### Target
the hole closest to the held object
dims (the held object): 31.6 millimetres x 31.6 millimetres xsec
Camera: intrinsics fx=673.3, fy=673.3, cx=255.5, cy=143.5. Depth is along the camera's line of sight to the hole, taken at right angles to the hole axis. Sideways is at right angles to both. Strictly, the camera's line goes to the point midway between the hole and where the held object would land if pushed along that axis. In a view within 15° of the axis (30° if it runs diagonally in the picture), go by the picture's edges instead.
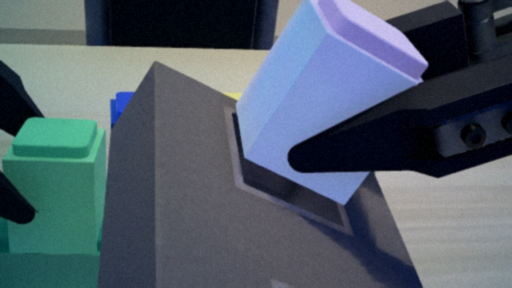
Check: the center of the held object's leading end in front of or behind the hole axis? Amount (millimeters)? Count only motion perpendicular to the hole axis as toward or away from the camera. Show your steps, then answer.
Leading end at (287, 152), hole at (286, 167)
Gap along the axis ≈ 3.6 mm
Pushed straight in, it lands at (280, 161)
Its miss has a component of 0.9 px away from the viewer
Scale that way ≈ 1.54 px/mm
Offset = 0.9 / 1.54 = 0.6 mm
Answer: 0.6 mm behind

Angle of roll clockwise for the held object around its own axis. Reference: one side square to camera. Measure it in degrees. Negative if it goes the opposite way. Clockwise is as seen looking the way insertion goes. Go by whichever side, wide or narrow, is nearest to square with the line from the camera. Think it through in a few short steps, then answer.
Across its leading end, its midline runs from (239, 129) to (333, 175)
Square to the camera, that would run from (241, 120) to (333, 185)
So it's rolled about 23° anticlockwise
Answer: -23

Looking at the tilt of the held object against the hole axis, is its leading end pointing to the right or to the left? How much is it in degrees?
4° right

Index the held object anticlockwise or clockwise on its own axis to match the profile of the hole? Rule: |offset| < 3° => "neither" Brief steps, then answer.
Across its leading end, its midline runs from (239, 129) to (333, 175)
Matched to the hole, that would run from (239, 131) to (331, 172)
So it's rolled about 5° clockwise
Answer: Anticlockwise

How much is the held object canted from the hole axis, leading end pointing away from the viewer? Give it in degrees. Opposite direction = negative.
-4

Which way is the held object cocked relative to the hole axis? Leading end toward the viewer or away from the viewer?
Toward
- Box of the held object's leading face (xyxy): [235, 104, 344, 206]
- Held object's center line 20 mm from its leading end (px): (326, 96)
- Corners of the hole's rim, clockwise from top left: (231, 112), (320, 154), (344, 227), (243, 183)
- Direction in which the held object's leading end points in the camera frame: [-0.52, 0.77, 0.37]
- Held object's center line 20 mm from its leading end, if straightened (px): (329, 100)
